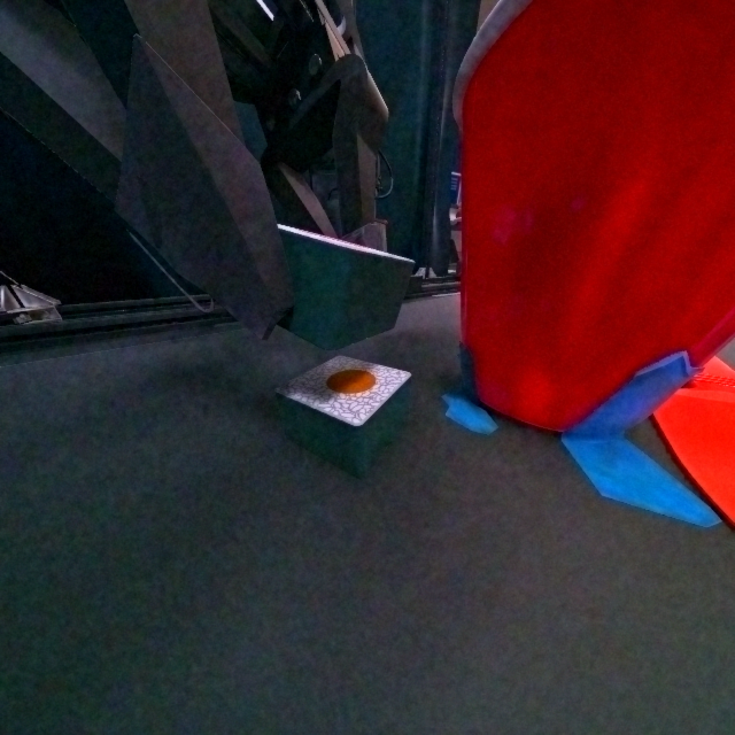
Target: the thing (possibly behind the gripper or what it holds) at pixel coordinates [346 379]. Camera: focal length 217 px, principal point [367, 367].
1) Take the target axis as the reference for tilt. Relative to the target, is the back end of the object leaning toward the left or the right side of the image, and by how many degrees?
Toward the right side, 15 degrees
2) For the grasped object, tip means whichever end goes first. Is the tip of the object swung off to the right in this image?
No.
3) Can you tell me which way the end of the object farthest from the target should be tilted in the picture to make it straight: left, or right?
Left
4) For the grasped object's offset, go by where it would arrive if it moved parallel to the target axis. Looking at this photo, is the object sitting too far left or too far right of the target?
It's sitting too far left.
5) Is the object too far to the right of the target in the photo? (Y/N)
N
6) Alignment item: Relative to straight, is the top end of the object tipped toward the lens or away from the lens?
The top end is tipped 6° toward the lens.
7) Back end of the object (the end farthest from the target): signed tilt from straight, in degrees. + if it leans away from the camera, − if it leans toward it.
-6°
